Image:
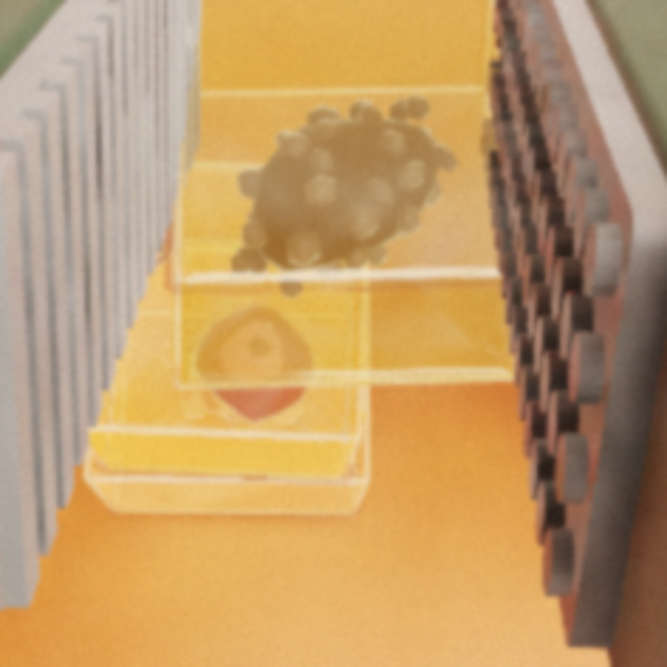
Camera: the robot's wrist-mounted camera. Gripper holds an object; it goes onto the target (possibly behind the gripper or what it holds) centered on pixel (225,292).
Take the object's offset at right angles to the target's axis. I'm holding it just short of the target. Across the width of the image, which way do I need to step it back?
To the left.
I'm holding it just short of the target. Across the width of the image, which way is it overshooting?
To the right.
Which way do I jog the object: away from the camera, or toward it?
away
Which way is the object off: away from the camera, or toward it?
toward
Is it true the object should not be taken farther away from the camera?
No
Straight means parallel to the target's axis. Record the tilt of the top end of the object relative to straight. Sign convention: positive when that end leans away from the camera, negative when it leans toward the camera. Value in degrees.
4.4°
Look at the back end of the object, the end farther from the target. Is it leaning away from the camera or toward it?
Away
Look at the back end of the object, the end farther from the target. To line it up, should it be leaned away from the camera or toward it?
Toward it
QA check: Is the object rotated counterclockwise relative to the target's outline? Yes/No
Yes
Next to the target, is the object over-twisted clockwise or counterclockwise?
counterclockwise
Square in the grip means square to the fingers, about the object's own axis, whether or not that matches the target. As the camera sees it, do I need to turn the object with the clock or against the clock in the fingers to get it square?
with
